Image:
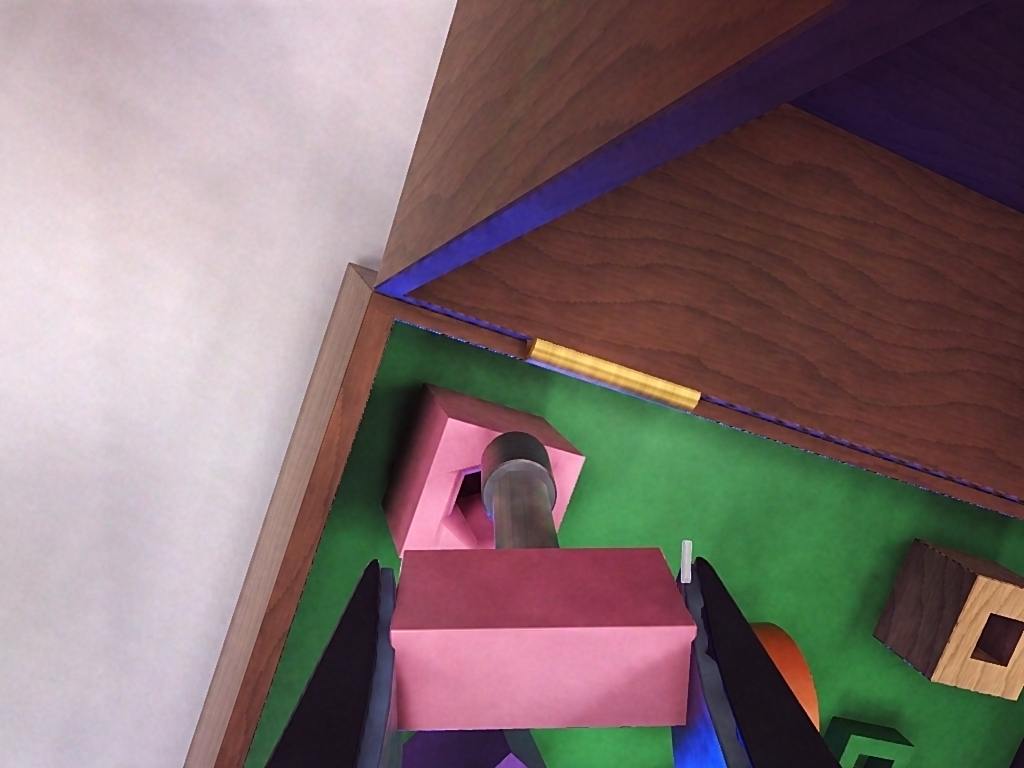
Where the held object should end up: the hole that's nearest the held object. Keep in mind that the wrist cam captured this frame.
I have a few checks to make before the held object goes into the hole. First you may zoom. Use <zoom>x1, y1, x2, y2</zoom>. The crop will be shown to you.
<zoom>400, 270, 710, 580</zoom>
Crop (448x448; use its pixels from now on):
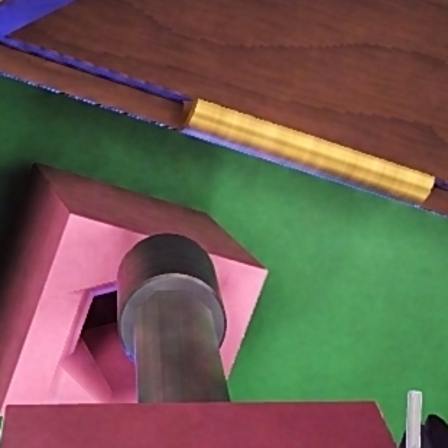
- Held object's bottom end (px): (166, 279)
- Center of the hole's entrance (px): (135, 343)
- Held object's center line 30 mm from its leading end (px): (181, 391)
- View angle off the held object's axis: 20 degrees
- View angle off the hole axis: 26 degrees
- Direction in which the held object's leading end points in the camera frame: [-0.04, -0.26, 0.97]
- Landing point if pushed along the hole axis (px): (155, 266)
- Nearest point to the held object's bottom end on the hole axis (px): (145, 358)

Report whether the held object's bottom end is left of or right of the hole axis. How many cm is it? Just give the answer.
Right, 0.25 cm

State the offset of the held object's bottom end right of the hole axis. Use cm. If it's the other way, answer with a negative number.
+0.25

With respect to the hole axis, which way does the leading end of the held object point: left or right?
Right

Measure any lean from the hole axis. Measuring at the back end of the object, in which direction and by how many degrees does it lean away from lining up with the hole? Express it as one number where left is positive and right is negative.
+12°

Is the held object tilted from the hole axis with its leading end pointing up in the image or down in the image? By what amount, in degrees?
Up, 1 degree

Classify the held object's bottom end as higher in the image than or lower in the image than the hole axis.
Higher

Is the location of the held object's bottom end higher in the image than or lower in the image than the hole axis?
Higher
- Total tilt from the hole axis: 13 degrees
